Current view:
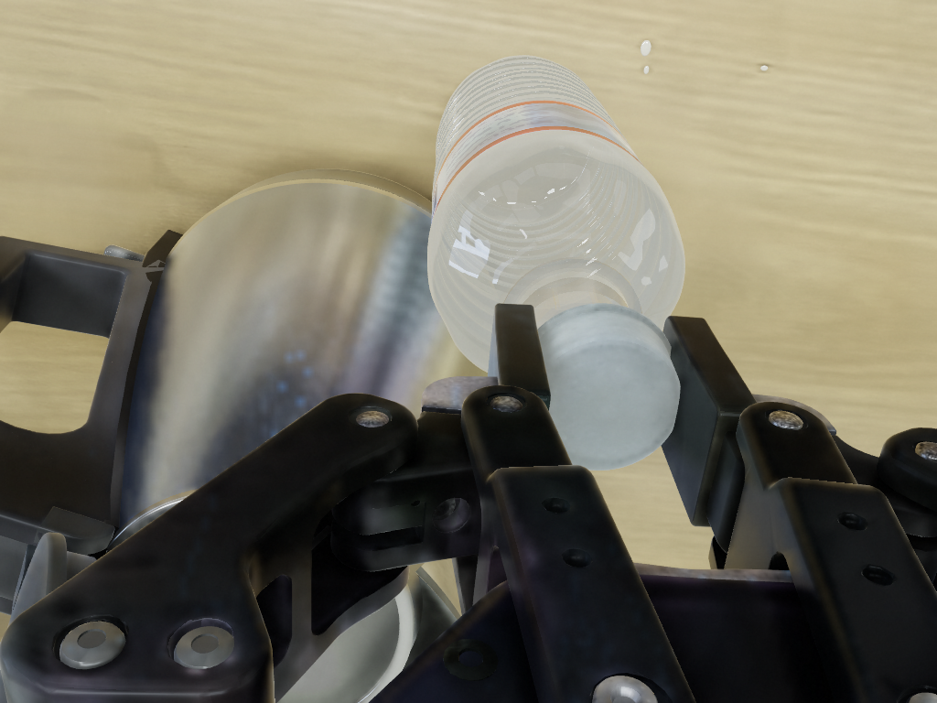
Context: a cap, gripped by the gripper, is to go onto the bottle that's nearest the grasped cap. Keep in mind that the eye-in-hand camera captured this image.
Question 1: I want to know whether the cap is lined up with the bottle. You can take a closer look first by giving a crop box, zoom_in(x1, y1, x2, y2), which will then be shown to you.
zoom_in(490, 250, 740, 500)
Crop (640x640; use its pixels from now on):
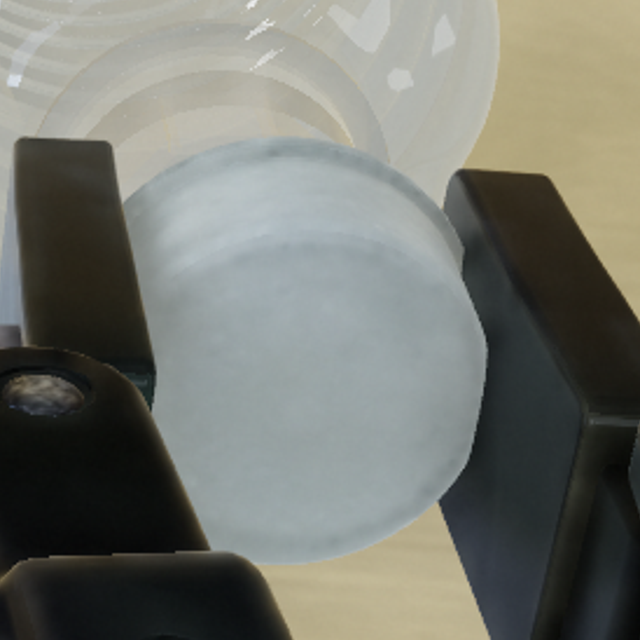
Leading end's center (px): (269, 321)
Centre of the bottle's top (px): (222, 255)
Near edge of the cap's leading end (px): (220, 143)
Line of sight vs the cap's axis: 29°
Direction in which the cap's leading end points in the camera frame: [-0.02, -0.44, 0.90]
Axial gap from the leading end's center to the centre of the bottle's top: 18 mm
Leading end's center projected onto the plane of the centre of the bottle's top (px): (238, 214)
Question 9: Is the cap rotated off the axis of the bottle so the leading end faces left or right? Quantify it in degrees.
0°
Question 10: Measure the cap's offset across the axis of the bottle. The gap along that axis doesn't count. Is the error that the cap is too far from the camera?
No
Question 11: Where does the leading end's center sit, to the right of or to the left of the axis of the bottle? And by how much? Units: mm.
Right, 2 mm
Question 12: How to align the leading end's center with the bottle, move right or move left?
Left
